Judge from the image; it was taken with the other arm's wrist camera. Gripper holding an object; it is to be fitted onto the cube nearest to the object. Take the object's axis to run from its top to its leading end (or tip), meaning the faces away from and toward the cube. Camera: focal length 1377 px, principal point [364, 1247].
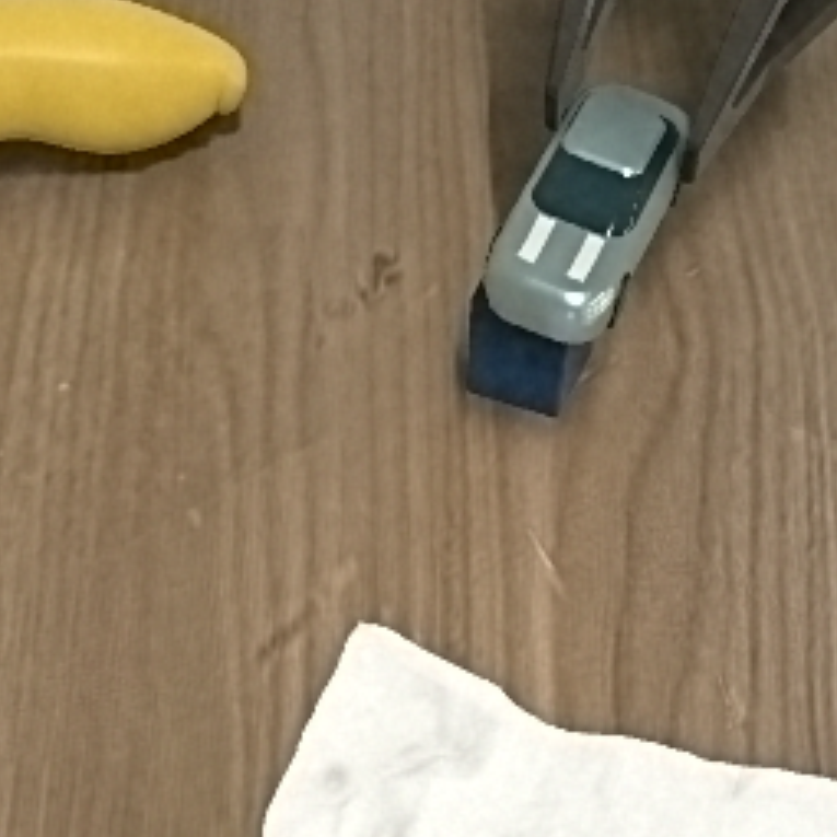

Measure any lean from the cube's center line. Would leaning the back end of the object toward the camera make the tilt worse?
Yes
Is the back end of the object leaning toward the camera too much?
Yes
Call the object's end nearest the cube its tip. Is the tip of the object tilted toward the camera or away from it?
away
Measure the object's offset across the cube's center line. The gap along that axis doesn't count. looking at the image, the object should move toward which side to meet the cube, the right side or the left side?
the left side
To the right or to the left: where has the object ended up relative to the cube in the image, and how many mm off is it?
To the right, 10.2 mm
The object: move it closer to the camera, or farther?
Closer
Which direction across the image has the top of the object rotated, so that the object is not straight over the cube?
Right
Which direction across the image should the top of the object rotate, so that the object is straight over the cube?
Left
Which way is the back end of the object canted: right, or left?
It's canted right.
